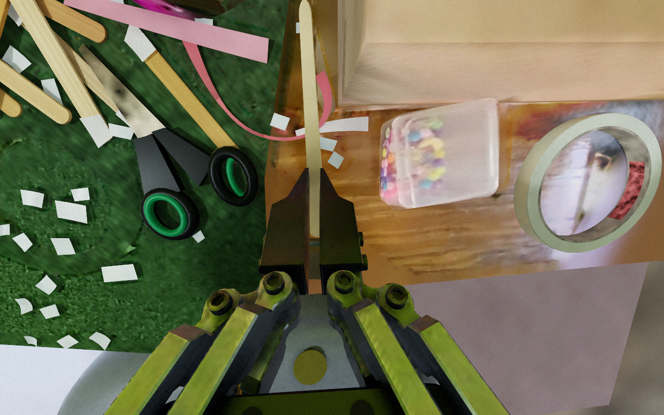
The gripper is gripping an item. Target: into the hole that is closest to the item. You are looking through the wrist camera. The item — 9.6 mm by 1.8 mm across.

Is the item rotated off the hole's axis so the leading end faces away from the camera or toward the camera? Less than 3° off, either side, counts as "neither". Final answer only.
toward

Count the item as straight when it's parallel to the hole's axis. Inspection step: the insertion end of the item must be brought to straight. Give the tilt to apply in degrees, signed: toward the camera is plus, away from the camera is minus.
-5°

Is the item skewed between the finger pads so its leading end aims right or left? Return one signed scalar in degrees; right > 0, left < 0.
0

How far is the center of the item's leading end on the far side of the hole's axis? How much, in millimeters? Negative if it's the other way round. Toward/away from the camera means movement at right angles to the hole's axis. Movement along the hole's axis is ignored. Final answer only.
3

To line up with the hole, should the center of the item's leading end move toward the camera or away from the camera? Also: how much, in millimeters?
toward, 3 mm

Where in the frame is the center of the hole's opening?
[311, 243]

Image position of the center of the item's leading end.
[318, 236]

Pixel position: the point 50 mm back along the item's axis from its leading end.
[314, 165]

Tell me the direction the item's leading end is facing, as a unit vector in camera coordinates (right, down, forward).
[0.00, 0.78, 0.63]

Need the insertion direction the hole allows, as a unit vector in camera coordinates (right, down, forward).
[-0.01, 0.72, 0.70]

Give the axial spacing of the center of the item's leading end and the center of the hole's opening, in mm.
3 mm

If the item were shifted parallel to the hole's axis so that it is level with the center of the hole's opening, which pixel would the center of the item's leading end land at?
[318, 239]

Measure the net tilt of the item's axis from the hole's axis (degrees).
5°
